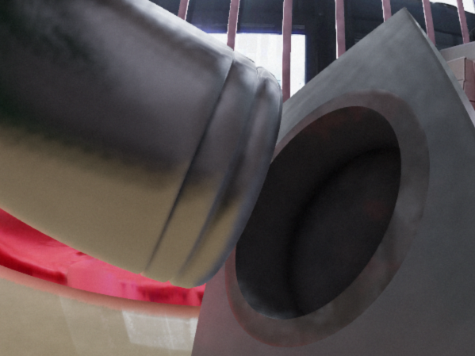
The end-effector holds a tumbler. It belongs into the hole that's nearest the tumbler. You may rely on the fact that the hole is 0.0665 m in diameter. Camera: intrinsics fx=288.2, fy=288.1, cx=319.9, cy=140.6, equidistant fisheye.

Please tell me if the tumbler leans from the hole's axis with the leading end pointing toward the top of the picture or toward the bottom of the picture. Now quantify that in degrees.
Up, 7°

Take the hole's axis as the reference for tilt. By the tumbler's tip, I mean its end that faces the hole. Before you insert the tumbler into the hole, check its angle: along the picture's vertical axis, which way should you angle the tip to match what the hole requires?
Down

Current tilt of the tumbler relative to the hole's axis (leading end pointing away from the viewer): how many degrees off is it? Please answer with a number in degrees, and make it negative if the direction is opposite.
-1

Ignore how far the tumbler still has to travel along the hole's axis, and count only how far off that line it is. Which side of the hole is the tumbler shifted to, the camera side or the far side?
The far side, 8.0 mm.

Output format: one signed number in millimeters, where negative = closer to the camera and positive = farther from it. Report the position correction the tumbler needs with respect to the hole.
-8.0

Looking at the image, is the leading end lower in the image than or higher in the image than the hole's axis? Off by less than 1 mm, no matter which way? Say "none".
Lower

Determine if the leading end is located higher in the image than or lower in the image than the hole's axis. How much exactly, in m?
Lower, 0.0051 m

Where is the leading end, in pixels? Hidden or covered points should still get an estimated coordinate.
(223, 178)

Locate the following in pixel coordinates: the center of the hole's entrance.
(299, 201)

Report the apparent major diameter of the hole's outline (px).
233 px

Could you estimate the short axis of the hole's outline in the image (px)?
135 px

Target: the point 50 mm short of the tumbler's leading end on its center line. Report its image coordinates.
(63, 99)

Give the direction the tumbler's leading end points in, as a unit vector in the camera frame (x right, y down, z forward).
[0.76, 0.42, 0.49]

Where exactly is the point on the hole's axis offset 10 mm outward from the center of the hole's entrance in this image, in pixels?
(272, 185)

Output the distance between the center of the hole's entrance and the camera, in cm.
8.3 cm

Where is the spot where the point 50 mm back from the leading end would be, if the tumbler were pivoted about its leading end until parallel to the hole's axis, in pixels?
(74, 76)

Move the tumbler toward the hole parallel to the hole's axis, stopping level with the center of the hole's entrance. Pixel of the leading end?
(279, 210)
